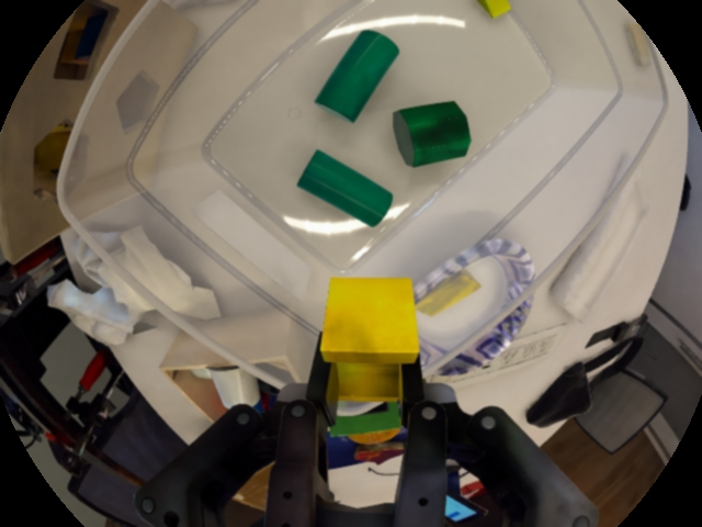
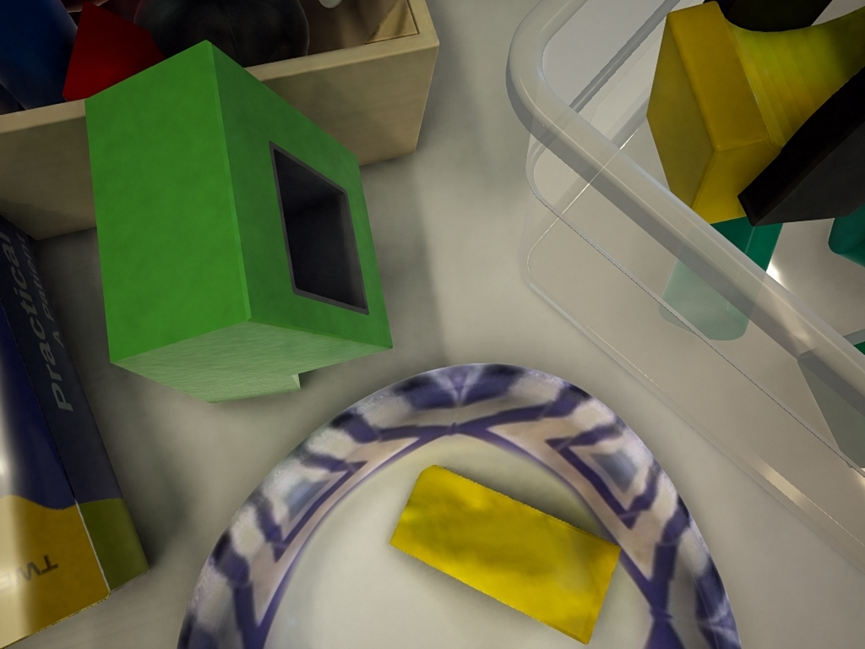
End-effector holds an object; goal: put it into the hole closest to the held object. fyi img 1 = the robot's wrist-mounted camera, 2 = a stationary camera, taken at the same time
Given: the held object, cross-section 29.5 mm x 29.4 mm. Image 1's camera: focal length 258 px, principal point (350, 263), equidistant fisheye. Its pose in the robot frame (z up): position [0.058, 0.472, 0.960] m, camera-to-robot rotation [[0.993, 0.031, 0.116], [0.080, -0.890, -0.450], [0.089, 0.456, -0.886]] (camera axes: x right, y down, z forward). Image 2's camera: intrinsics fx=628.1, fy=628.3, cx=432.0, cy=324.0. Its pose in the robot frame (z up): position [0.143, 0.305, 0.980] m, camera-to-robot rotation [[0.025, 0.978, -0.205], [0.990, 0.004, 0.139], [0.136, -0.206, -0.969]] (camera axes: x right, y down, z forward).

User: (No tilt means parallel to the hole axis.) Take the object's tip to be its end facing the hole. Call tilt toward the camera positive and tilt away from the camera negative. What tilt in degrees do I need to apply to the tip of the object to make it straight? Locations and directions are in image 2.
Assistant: -10°

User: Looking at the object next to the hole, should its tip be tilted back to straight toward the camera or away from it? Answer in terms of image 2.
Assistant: Its tip should be tilted back away from the camera.

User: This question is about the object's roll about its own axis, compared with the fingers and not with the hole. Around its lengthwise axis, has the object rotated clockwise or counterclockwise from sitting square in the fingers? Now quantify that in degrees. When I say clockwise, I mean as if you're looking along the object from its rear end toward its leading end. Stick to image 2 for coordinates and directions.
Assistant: 0°

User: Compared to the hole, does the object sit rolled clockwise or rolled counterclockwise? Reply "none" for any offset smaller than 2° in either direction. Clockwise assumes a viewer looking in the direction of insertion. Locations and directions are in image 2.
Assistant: Clockwise

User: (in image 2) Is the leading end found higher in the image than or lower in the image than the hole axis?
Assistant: Lower

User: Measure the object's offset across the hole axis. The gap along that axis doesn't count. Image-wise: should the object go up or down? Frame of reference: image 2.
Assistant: Up

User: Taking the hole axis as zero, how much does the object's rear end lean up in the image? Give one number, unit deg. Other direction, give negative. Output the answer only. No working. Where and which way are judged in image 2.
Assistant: -6

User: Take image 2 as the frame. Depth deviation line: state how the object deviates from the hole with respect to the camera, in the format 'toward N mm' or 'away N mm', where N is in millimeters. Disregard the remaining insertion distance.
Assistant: away 4 mm
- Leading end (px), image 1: (368, 374)
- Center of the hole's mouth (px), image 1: (365, 394)
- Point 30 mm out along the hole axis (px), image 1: (366, 390)
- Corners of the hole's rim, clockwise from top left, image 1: (344, 377), (382, 372), (387, 410), (348, 415)
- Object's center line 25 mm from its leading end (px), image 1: (369, 354)
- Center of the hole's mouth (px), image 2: (323, 235)
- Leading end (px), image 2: (674, 129)
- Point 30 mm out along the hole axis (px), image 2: (447, 192)
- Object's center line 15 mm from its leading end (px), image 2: (755, 110)
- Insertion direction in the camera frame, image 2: [-0.91, 0.25, 0.32]
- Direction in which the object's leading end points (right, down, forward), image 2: [-0.97, 0.20, 0.13]
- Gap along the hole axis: 75 mm
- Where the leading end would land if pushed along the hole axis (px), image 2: (333, 244)
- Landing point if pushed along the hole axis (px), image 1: (366, 388)

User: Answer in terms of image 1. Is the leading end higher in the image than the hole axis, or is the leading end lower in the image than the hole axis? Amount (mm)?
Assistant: Higher, 4 mm

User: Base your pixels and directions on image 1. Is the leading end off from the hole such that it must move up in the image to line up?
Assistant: No

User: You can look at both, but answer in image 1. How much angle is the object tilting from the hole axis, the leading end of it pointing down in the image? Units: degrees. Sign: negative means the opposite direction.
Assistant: 12
